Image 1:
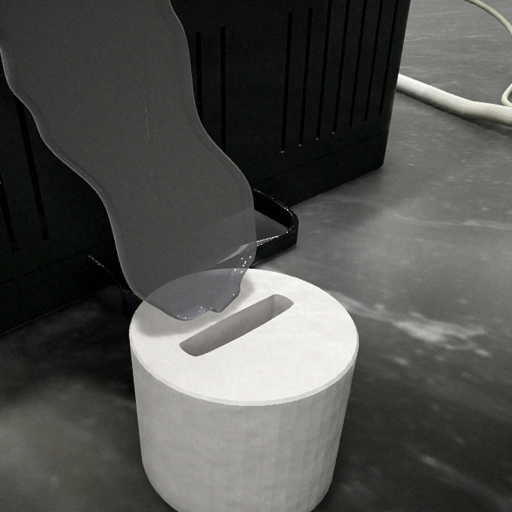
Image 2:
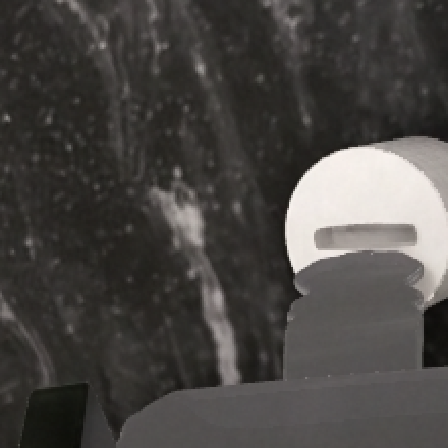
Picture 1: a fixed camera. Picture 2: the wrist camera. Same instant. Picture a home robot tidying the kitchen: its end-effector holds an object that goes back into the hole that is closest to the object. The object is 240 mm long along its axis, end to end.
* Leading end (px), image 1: [226, 303]
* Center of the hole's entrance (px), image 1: [239, 323]
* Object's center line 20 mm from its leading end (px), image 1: [189, 227]
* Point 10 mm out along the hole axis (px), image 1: [241, 278]
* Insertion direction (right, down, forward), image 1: [0.09, 0.83, 0.56]
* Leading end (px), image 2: [359, 256]
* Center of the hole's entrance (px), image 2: [364, 236]
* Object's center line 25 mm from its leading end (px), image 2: [357, 277]
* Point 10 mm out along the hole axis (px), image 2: [346, 242]
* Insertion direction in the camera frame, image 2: [0.51, -0.10, 0.85]
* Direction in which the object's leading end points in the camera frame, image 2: [0.13, -0.12, 0.98]
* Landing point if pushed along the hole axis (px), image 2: [363, 255]
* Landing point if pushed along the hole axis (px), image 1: [226, 312]
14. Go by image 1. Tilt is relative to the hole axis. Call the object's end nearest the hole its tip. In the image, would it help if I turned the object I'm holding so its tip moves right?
No
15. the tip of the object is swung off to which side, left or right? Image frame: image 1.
right
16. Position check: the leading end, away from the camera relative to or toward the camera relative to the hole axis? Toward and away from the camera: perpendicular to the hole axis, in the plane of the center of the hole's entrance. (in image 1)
Away
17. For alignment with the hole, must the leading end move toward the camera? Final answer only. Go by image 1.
Yes
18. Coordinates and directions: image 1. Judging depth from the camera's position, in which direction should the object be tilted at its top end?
Away from the camera's position
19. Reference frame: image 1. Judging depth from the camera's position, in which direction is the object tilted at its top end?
Toward the camera's position
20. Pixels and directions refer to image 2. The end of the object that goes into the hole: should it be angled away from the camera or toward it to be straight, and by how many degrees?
Toward the camera, 22°
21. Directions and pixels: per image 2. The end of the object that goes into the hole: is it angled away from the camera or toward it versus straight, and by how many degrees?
Away from the camera, 22°
